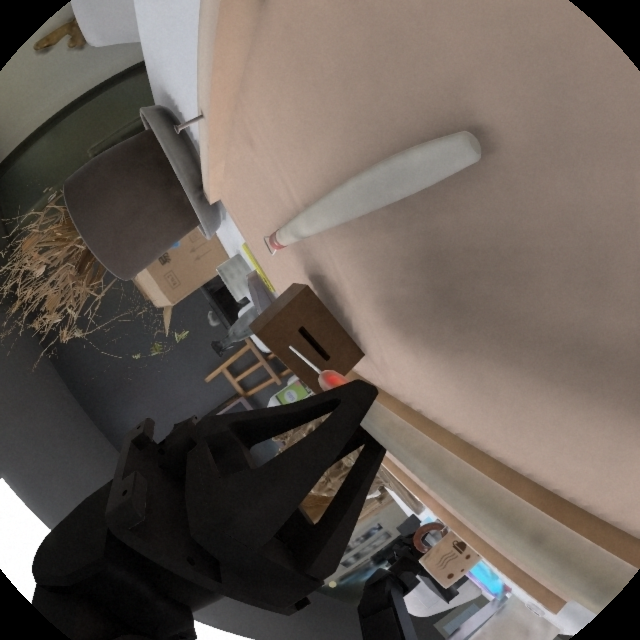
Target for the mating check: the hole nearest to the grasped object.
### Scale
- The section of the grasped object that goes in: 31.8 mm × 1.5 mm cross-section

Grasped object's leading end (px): x=303, y=357
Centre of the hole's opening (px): x=314, y=344
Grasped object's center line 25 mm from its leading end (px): x=315, y=368
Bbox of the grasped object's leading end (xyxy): [289, 345, 317, 368]
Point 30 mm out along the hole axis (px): x=331, y=355
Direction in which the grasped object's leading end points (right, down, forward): [-0.37, -0.16, 0.91]
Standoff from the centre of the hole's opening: 0.8 mm
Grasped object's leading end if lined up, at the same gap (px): x=315, y=344
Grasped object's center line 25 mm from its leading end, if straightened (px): x=316, y=368
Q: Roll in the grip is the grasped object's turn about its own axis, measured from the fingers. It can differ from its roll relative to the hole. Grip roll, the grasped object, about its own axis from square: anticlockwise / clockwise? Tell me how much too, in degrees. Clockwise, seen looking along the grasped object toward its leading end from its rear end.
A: Anticlockwise, 17°
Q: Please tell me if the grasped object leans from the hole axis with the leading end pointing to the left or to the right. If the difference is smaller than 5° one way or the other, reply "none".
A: none
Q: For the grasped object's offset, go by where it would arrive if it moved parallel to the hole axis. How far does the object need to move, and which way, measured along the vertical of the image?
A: 9.0 mm toward the top
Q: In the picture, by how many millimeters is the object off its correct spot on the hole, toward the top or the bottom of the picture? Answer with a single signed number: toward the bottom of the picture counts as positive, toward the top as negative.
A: +9.0 mm
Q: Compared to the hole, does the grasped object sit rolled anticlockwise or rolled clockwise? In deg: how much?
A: Anticlockwise, 6°
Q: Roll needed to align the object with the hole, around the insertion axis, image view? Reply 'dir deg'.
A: cw 6
